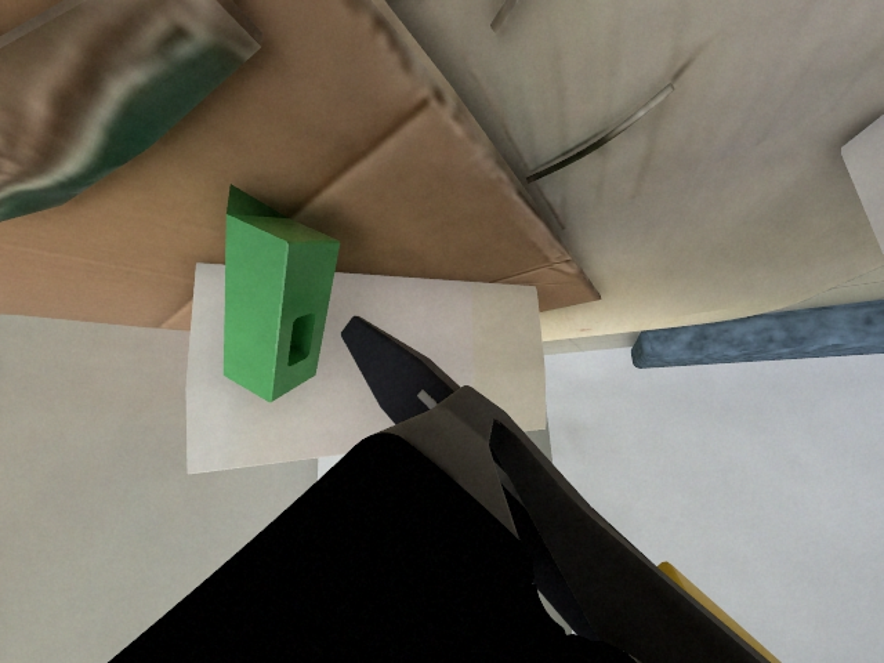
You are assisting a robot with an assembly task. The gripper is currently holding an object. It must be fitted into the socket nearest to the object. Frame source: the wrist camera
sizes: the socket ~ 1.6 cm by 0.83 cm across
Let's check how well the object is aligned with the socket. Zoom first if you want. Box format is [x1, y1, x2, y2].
[200, 220, 450, 470]
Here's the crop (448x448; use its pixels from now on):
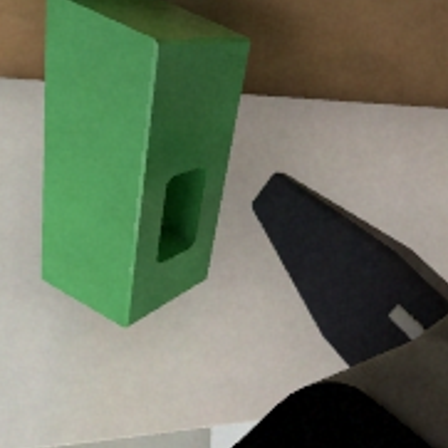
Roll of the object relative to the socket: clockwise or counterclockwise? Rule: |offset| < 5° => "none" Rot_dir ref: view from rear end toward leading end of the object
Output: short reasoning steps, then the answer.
Across its leading end, its midline runs from [251, 206] to [279, 168]
Matched to the socket, that would run from [256, 205] to [274, 168]
So it's rolled about 16° clockwise
Answer: Clockwise
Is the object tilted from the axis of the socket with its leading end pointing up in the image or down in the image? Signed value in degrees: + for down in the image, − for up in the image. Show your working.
Leading end at [265, 187]
30 mm back along its center line: [383, 308]
If it were straight, that would be at [417, 263]
The difference has a component of 55.9 px down in the image
At about 6.28 px/mm, that's 55.9 / 6.28 = 8.9 mm
Its rear end leans asin(8.9 / 30) = 17° that way, so its leading end points up in the image
Answer: -17
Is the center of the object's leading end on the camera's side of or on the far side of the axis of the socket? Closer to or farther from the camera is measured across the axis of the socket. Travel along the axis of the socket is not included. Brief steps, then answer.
Leading end at [265, 187], socket at [182, 215]
Gap along the axis ≈ 6.6 mm
Pushed straight in, it lands at [234, 172]
Its miss has a component of 22.2 px away from the camera
Scale that way ≈ 3.35 px/mm
Offset = 22.2 / 3.35 = 6.6 mm
Answer: Far side
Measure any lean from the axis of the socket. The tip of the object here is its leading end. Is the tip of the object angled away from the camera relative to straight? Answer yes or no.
yes
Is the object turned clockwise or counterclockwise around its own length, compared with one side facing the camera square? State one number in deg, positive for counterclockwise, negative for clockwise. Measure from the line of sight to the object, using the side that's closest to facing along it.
24
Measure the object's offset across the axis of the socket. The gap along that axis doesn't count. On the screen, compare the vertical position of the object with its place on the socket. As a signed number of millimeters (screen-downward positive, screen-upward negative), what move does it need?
+10.3 mm
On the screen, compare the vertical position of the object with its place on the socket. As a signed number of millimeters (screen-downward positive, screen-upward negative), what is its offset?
-10.3 mm
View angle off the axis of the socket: 57°
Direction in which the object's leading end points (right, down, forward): [-0.72, -0.65, 0.26]
